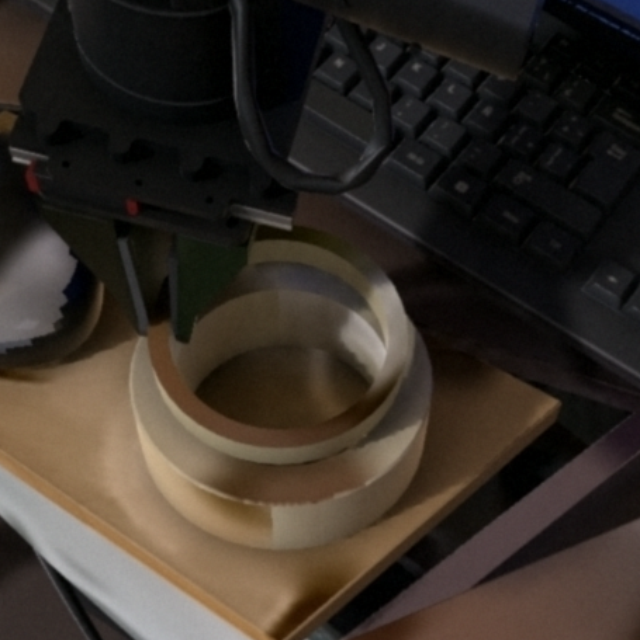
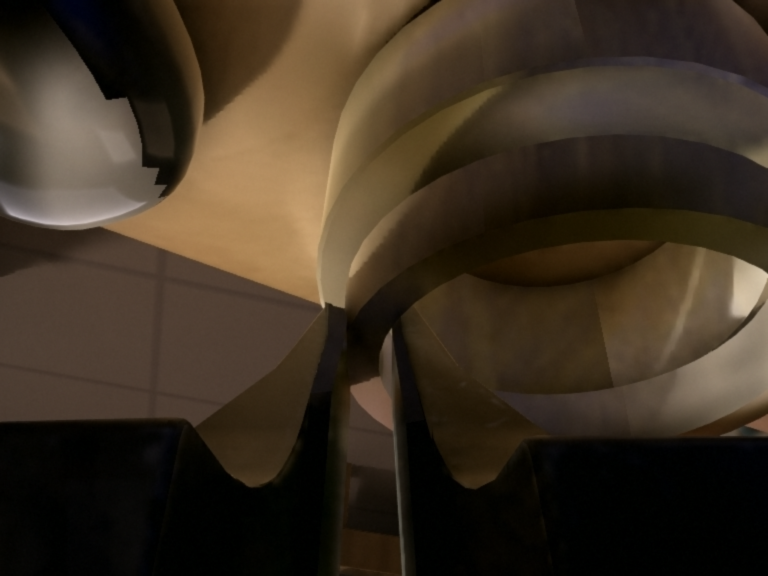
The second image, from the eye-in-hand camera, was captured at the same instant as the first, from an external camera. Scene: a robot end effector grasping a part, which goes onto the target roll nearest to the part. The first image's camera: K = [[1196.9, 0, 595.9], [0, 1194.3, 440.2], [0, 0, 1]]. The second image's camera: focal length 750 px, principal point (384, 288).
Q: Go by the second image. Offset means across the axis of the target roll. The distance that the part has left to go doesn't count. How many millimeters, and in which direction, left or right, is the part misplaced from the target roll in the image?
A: 0.8 mm, left
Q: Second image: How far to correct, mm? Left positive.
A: -0.8 mm
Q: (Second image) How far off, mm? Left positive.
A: 0.8 mm
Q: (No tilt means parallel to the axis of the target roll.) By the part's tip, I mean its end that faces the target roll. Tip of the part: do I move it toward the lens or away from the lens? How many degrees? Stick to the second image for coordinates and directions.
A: Away from the lens, 7.0°
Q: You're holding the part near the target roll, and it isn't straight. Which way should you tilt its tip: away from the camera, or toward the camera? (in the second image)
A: away
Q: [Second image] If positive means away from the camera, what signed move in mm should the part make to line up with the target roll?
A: +5.5 mm
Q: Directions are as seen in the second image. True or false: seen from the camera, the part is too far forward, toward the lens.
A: True
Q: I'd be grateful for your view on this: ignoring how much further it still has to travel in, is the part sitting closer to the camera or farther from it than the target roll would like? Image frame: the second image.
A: closer
